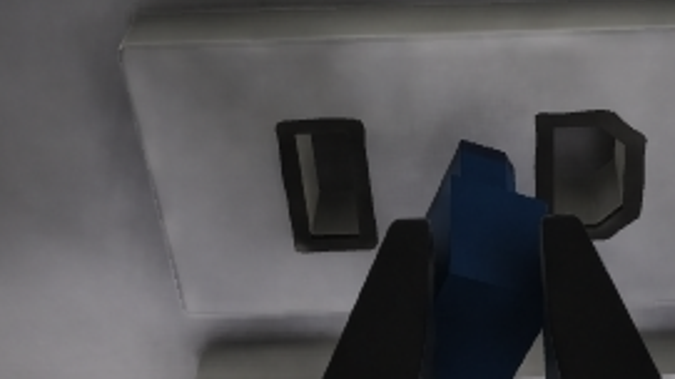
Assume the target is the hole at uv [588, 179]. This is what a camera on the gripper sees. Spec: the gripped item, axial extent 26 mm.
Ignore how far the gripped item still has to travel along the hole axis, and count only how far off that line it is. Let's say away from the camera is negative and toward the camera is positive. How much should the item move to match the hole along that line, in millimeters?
-7.7 mm
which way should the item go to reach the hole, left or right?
right
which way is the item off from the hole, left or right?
left
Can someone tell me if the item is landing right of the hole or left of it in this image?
It's landing left of it.
